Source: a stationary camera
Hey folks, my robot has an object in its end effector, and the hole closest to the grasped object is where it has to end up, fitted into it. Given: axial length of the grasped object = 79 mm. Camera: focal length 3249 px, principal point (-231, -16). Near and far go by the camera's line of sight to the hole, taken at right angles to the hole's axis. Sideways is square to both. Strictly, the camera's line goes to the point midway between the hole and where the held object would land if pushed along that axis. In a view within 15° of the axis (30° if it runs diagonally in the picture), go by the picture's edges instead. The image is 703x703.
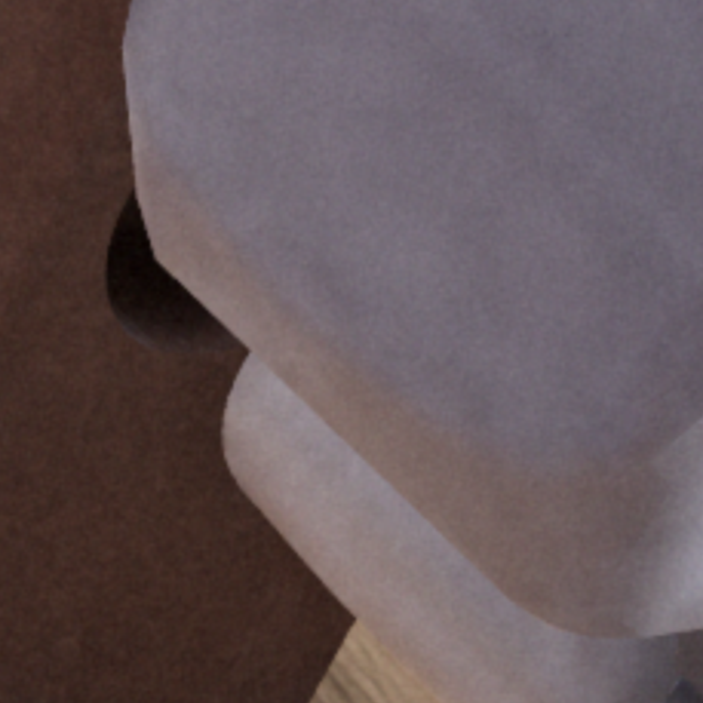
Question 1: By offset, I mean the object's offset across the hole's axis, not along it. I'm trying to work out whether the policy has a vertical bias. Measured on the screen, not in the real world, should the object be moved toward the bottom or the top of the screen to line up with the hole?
Top
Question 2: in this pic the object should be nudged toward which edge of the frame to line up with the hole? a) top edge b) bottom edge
a
